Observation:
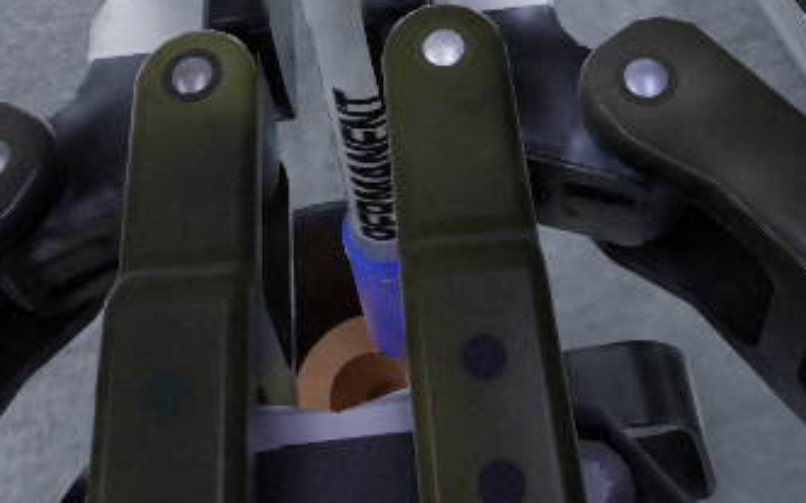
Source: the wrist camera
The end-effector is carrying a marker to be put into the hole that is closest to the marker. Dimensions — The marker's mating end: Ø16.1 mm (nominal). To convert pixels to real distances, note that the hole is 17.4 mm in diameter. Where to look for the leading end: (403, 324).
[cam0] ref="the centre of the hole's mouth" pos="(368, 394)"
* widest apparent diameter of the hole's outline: 87 px
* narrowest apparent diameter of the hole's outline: 76 px
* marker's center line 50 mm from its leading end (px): (385, 220)
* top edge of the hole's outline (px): (369, 352)
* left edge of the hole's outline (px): (329, 397)
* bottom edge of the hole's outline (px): (367, 438)
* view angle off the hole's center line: 23°
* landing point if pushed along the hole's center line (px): (407, 329)
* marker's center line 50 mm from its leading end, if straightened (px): (337, 231)
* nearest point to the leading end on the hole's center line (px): (364, 389)
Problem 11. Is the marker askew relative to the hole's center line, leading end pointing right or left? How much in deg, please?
left, 11°
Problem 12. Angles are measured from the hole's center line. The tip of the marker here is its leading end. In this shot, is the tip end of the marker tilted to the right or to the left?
It's tilted to the left.
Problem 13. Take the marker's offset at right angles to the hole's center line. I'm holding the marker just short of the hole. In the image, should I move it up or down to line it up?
down
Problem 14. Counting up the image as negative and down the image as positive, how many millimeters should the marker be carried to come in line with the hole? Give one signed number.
+12.9 mm
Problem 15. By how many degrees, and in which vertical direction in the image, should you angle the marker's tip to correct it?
2° up
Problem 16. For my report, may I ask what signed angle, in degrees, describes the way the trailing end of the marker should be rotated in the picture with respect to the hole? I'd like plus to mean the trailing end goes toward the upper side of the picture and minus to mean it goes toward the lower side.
-2°
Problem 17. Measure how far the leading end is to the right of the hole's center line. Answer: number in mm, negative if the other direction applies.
8.6
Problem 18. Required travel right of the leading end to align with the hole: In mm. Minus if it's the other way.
-8.6
